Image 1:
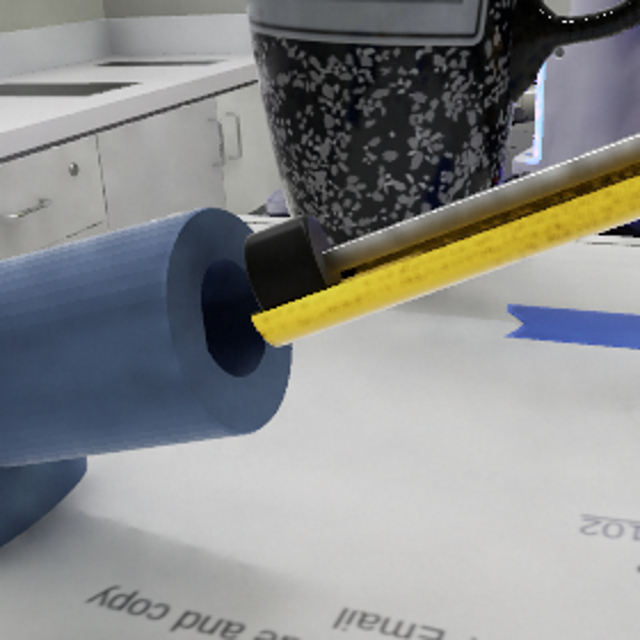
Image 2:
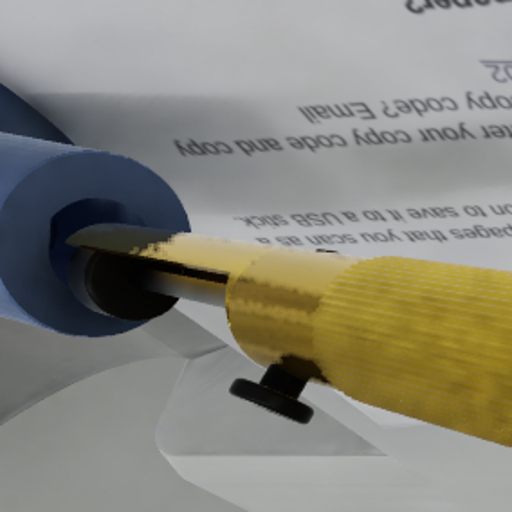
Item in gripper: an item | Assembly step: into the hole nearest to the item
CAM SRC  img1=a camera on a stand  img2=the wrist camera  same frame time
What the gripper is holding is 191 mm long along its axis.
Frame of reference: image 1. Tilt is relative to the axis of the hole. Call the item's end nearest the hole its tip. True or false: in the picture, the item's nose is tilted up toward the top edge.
False
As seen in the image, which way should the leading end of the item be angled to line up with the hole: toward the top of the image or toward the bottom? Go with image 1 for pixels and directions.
top
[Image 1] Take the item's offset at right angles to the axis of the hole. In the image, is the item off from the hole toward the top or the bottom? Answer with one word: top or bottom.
top
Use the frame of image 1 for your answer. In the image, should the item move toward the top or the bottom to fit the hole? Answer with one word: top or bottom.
bottom
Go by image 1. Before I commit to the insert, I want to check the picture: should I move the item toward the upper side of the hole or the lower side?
Move it toward the lower side in the picture.
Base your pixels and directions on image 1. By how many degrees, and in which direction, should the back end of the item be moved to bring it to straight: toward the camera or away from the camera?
13.1°, toward the camera
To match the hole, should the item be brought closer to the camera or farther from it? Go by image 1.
Farther
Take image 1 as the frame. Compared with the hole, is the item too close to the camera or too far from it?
Too close
